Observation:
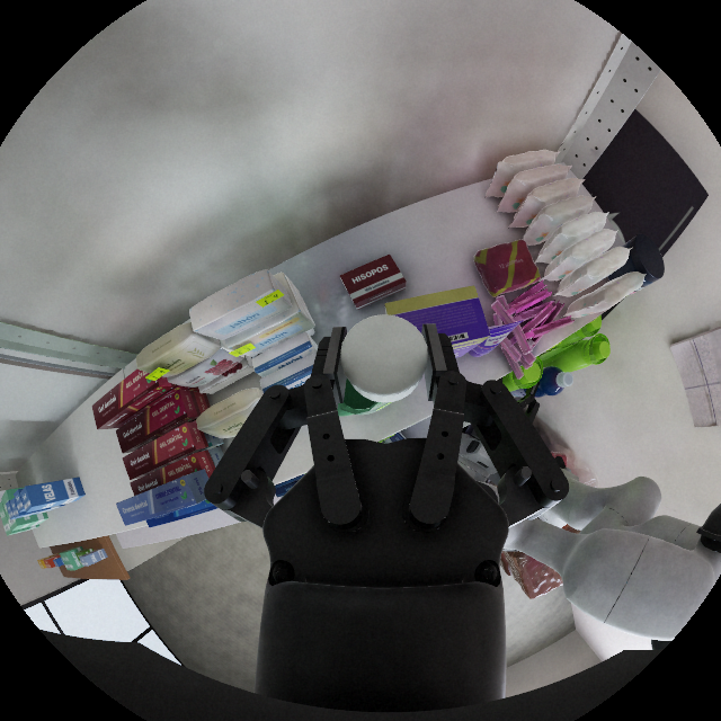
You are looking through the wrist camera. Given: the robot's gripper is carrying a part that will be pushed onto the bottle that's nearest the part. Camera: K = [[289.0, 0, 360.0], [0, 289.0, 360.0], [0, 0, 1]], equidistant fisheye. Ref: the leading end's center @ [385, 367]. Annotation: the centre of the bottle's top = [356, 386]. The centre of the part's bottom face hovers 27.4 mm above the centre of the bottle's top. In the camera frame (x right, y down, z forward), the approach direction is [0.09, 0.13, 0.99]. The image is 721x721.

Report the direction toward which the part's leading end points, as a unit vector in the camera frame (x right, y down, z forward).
[0.09, 0.21, 0.97]

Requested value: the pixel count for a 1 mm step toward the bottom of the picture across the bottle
1.5

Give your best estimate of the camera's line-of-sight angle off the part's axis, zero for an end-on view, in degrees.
11

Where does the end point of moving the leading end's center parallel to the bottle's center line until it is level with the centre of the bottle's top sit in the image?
[385, 371]

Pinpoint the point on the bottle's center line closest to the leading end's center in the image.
[350, 385]

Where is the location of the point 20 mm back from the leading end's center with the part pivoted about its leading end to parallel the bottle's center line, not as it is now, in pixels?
[384, 363]

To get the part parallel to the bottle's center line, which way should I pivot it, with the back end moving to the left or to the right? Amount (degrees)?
0°

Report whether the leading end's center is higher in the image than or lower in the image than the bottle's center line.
higher

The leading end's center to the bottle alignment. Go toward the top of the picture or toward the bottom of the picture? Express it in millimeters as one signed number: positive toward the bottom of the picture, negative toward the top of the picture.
10.2

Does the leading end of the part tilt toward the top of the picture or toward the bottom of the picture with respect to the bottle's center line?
down

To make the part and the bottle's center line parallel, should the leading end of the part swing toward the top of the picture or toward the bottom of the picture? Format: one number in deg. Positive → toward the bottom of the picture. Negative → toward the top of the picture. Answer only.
-5

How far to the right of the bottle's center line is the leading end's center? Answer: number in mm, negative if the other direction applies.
19.9

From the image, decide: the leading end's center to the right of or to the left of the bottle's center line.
right
